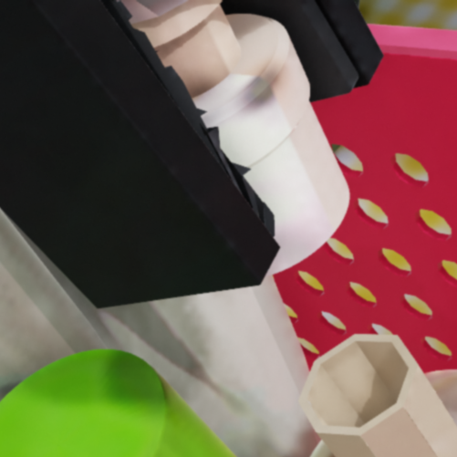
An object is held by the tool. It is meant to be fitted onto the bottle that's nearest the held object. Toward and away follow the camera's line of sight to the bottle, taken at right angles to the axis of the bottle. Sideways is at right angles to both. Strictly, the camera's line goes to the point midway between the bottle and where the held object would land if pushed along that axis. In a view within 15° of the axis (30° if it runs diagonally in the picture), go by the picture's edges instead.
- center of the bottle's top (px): [358, 383]
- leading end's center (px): [272, 220]
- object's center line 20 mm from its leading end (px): [205, 105]
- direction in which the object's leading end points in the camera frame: [0.31, 0.60, 0.73]
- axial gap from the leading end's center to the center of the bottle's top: 27.2 mm
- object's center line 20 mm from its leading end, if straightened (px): [200, 114]
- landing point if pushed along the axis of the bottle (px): [350, 335]
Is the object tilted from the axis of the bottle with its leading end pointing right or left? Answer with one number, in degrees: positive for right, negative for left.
-3.3
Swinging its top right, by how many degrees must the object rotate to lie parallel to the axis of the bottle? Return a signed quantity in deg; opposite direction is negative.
-3.3
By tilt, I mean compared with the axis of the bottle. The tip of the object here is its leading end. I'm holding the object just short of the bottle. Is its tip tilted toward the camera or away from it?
Toward the camera.
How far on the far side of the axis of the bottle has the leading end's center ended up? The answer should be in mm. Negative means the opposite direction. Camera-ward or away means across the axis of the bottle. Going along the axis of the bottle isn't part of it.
+9.6
